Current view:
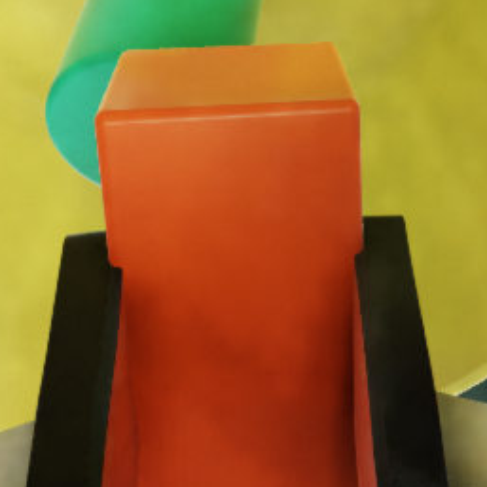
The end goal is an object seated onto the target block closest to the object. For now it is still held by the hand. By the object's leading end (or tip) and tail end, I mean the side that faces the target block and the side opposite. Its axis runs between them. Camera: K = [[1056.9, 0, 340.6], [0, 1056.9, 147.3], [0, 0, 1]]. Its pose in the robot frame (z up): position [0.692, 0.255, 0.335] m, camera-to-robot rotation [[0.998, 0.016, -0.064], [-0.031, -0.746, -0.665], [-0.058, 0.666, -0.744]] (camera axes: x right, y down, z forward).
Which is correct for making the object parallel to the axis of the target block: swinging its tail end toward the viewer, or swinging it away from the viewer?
Away

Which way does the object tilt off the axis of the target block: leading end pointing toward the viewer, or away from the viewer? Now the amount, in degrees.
24° away

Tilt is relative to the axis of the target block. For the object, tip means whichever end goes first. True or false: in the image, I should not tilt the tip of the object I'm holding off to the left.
True

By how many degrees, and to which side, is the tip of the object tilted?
2° to the left

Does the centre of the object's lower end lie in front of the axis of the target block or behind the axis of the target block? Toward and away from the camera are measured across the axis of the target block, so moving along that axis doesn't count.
Behind

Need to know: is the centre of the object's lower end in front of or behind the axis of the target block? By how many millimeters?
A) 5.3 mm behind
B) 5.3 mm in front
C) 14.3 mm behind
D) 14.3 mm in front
A

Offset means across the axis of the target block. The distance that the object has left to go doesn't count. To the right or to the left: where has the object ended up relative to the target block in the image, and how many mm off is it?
To the right, 18.0 mm

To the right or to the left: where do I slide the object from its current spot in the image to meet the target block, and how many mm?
To the left, 18.0 mm

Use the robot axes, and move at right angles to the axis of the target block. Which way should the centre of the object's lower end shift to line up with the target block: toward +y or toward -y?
+y

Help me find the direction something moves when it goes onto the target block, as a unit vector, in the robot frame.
[0.00, 0.00, -1.00]

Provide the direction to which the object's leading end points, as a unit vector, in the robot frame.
[-0.15, -0.39, -0.91]

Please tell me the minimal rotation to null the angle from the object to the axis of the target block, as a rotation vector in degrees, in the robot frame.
[23, -9, 0]

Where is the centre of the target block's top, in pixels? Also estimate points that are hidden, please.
[139, 132]

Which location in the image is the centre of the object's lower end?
[241, 248]

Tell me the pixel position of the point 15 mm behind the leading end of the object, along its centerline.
[241, 296]

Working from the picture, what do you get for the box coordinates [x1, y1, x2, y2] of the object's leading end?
[119, 39, 346, 435]

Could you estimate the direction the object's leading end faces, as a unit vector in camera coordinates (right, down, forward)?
[-0.09, -0.32, 0.94]

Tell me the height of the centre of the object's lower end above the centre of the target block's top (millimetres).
13.0

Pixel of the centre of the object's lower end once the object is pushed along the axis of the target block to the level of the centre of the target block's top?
[252, 185]
